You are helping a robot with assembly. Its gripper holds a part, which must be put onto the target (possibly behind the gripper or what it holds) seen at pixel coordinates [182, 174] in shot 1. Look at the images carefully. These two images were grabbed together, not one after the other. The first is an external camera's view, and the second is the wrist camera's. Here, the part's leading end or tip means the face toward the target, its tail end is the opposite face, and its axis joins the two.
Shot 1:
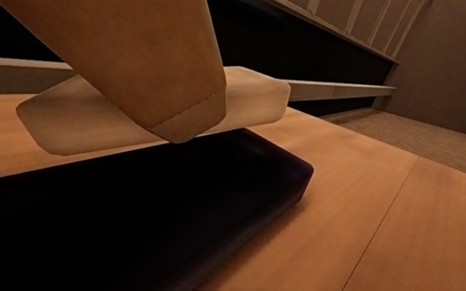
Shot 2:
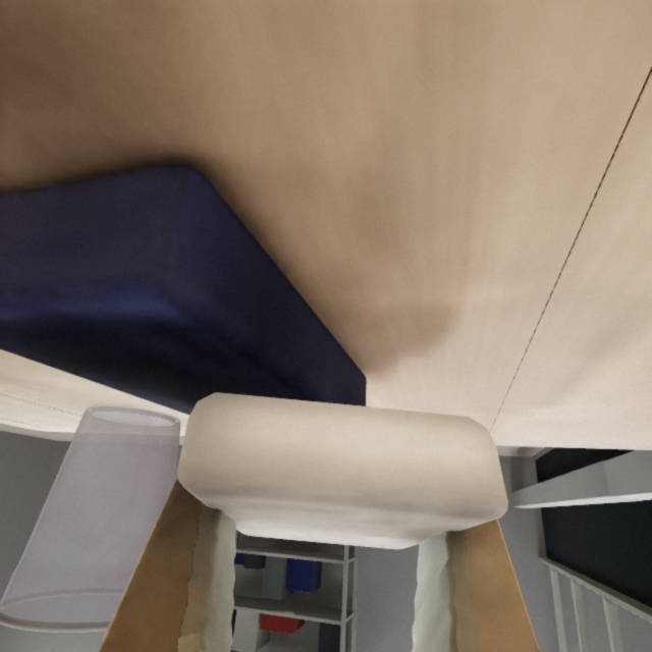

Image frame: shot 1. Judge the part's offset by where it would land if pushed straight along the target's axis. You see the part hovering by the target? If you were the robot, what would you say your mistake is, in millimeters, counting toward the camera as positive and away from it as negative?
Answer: -35 mm
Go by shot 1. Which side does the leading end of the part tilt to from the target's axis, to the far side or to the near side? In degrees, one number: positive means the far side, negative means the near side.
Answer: 2
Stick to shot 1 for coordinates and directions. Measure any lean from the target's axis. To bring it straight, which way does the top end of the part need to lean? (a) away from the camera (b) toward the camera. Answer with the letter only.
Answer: a
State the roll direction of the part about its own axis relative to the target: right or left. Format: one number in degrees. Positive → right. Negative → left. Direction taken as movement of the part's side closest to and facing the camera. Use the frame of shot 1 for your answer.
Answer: -20
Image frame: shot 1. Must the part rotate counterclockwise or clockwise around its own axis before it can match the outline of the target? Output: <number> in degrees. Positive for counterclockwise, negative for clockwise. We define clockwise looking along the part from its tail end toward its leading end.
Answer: 20
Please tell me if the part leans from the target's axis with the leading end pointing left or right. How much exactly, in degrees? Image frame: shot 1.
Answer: right, 8°
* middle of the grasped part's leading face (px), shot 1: [182, 115]
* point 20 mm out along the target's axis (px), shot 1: [183, 131]
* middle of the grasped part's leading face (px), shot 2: [331, 454]
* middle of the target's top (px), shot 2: [218, 398]
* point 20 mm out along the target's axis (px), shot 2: [206, 468]
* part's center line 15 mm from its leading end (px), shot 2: [327, 508]
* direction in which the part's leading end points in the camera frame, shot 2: [0.08, -0.85, 0.52]
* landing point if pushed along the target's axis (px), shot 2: [333, 409]
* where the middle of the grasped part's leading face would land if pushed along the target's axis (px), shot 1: [181, 137]
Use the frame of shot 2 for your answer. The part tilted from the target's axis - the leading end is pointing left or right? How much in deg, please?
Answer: right, 2°
